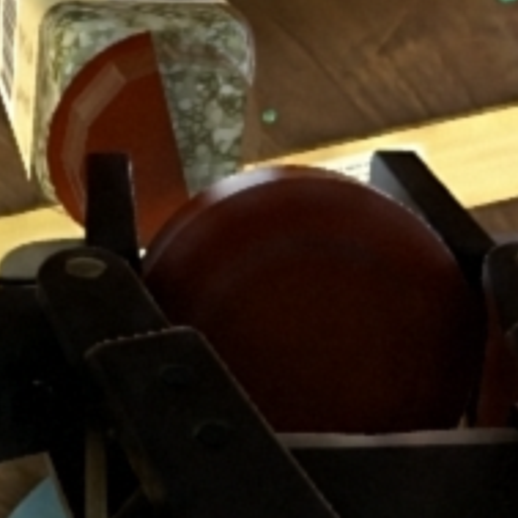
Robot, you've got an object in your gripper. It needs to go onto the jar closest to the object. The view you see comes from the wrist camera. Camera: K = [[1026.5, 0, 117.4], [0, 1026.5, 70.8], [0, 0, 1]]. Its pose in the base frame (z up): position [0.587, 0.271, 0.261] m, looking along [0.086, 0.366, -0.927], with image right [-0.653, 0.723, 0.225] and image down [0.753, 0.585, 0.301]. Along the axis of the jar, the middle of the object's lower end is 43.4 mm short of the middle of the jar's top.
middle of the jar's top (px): [181, 161]
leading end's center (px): [286, 325]
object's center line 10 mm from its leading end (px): [302, 349]
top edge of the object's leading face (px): [286, 163]
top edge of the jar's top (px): [183, 55]
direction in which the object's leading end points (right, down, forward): [-0.04, -0.06, 1.00]
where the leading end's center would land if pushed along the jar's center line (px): [193, 194]
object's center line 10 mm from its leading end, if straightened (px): [316, 367]

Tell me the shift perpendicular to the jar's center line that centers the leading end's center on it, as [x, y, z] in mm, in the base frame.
[-3.2, -6.1, 0.0]

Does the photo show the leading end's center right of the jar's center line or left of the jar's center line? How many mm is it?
right, 2.4 mm

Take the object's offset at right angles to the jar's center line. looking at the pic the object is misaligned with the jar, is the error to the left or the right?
to the right

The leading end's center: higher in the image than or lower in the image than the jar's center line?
lower

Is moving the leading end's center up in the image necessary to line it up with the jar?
yes

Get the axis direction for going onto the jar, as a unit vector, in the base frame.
[0.00, 0.00, -1.00]

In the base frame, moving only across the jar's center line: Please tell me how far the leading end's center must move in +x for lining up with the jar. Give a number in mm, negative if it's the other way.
-3.2

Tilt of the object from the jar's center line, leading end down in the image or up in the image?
down

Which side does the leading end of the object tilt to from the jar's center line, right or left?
right
